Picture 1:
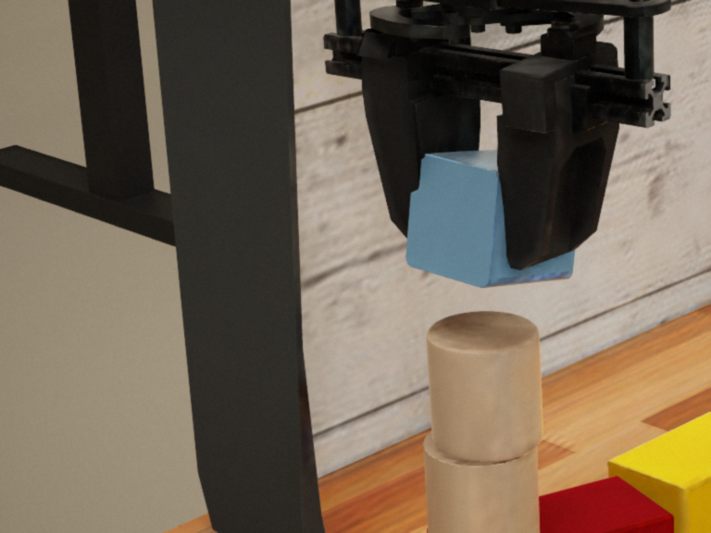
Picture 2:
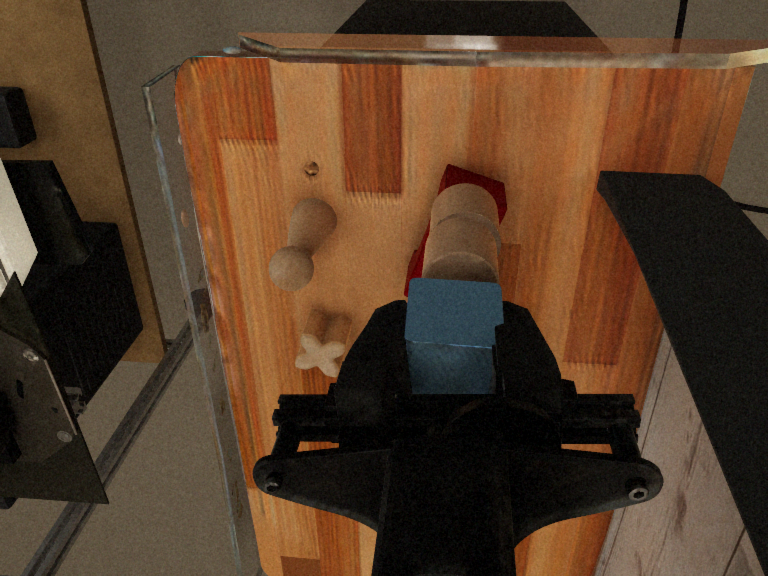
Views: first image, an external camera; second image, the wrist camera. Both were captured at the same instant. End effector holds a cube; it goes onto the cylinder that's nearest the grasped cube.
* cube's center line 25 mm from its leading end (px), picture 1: (497, 174)

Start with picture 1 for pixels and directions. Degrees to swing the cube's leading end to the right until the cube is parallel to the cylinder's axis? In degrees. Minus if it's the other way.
+7
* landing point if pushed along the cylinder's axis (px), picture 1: (490, 331)
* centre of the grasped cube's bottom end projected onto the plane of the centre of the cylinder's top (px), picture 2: (452, 286)

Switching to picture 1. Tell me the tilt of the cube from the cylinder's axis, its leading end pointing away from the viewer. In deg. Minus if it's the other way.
-9

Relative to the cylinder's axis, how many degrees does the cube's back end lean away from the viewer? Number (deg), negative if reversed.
+9
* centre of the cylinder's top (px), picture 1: (482, 329)
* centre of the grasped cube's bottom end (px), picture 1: (488, 273)

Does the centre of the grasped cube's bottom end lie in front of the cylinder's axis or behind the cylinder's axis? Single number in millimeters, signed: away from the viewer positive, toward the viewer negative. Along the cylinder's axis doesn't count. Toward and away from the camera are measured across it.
-1.9

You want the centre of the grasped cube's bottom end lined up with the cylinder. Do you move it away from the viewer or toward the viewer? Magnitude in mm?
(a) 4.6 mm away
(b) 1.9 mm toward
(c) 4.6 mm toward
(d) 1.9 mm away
d
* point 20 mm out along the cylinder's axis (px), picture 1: (479, 255)
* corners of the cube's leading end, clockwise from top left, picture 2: (410, 276), (500, 282), (489, 341), (406, 335)
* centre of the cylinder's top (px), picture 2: (459, 286)
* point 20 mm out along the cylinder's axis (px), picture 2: (459, 317)
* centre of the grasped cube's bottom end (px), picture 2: (451, 310)
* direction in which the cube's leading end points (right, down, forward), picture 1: [-0.07, 0.98, 0.20]

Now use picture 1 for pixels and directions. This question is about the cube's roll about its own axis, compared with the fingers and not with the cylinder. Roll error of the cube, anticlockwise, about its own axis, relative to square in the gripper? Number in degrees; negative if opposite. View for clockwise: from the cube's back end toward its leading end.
-7
